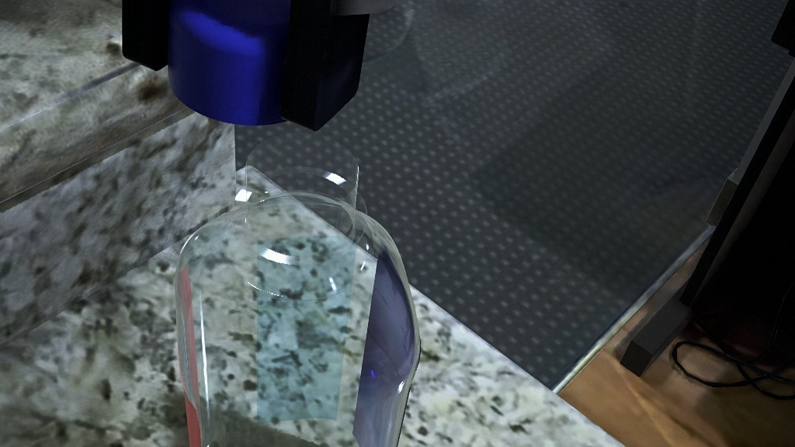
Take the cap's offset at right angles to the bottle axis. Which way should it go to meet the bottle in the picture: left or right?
Right

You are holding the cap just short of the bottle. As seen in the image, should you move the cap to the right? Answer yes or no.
Yes

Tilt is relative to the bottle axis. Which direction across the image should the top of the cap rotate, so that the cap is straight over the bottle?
Left

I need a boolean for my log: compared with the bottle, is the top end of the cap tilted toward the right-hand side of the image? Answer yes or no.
yes

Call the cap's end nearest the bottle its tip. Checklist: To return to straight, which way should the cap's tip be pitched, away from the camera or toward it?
The tip should be pitched 3° away from the camera.

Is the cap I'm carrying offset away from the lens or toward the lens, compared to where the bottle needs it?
It's offset away from the lens.
